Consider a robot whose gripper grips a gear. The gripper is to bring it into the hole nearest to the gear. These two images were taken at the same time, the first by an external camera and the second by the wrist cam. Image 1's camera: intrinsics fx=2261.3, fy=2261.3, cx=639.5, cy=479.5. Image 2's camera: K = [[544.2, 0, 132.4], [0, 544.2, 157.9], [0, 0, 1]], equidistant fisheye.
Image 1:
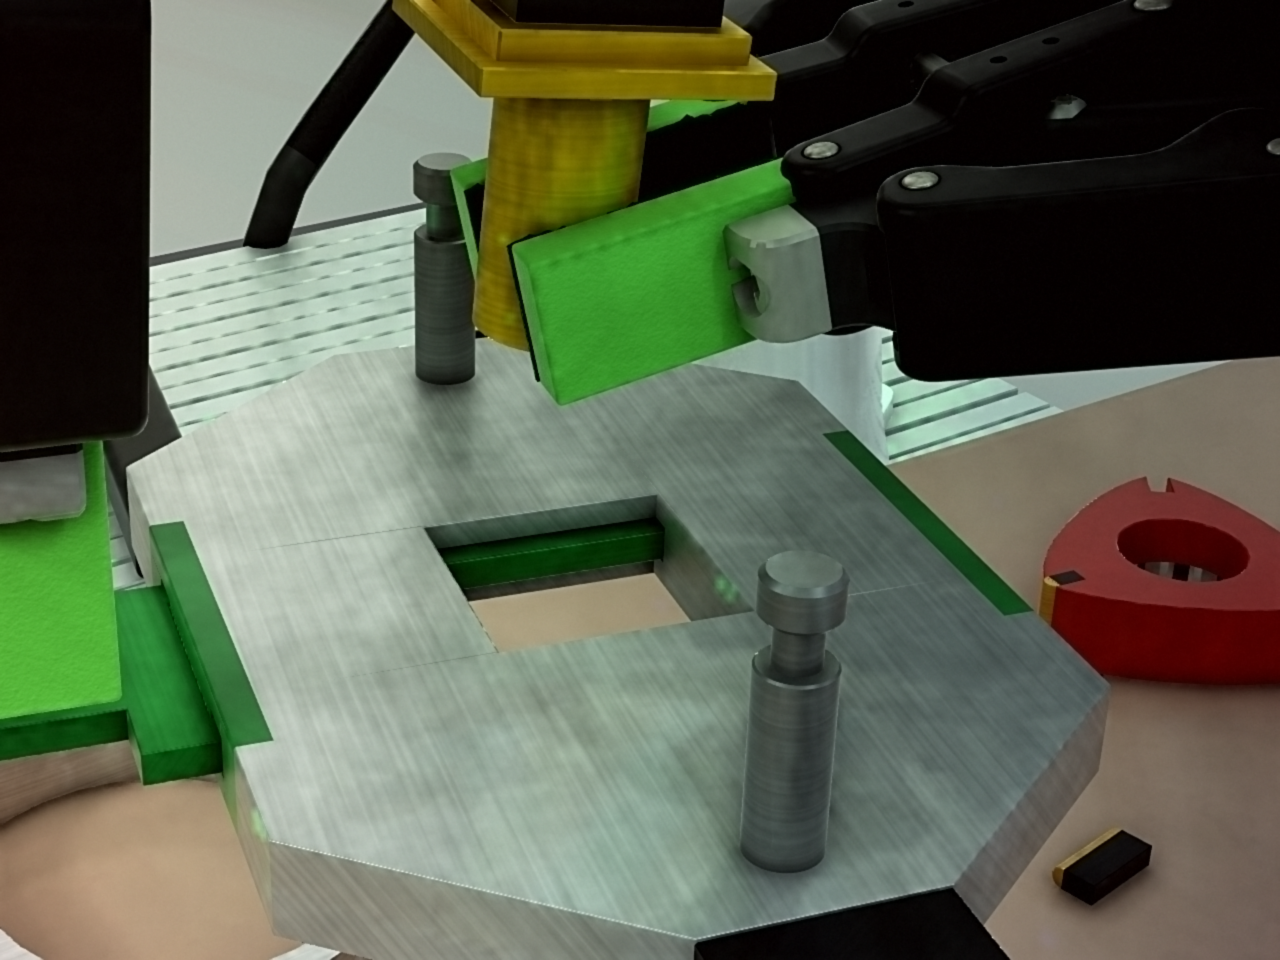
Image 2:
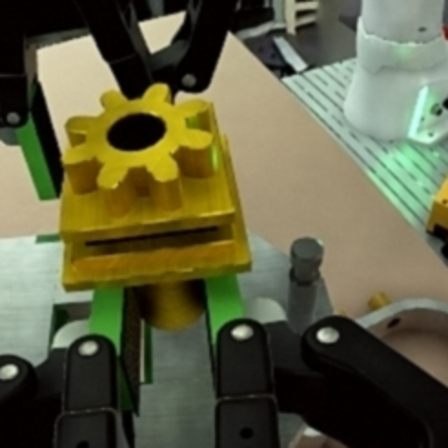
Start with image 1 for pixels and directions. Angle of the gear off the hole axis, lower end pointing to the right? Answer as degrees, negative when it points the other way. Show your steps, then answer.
Lower end at [546, 326]
30 mm back along its center line: [568, 130]
If it were straight, that would be at [550, 130]
The difference has a component of 18.5 px to the right
At about 7.08 px/mm, that's 18.5 / 7.08 = 2.6 mm
Its top leans asin(2.6 / 30) = 5° that way, so its lower end points to the left
So: -5

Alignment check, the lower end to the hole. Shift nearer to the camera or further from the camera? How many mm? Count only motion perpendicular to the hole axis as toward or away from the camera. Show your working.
Image 1: lower end at [546, 326], hole at [583, 567]
Image 2: lower end at [171, 299], hole at [99, 341]
Let g be the gap along the axis, d the offset away from image 1's camera, and s the offset to the right in image 1
s ≈ -6.1 mm
In image 1 it looks 35.3 mm out along the axis: 0.87 g + 0.49 d + 0.01 s = 35.3
In image 2 it looks 3.9 mm out along the axis: 0.57 g - 0.52 d - 0.63 s = 3.9
Solving: g = 25.2 mm, d = 27.5 mm
So: 27.5 mm nearer

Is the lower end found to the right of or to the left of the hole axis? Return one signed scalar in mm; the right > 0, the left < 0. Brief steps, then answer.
Lower end at [546, 326], hole at [583, 567]
Gap along the axis ≈ 25.1 mm
Pushed straight in, it lands at [543, 478]
Its miss has a component of 41.7 px to the left
Scale that way ≈ 6.81 px/mm
Offset = 41.7 / 6.81 = 6.1 mm
So: -6.1

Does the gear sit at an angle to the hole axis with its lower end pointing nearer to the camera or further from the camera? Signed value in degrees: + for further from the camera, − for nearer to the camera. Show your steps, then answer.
If it were straight, the gear would be seen about 67° from end-on
It's seen about 68° from end-on
Its top leans 68 - 67 = 1° further from the camera, so its lower end points nearer to the camera
So: -1
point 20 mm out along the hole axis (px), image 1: [587, 440]
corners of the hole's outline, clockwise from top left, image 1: [423, 526], [657, 493], [752, 610], [498, 651]
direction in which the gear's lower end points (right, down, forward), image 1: [-0.12, 0.90, 0.43]
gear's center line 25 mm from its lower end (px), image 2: [161, 251]
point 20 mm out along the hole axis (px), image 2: [86, 308]
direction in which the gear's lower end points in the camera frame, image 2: [0.16, 0.72, 0.68]
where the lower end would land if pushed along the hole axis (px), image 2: [179, 342]
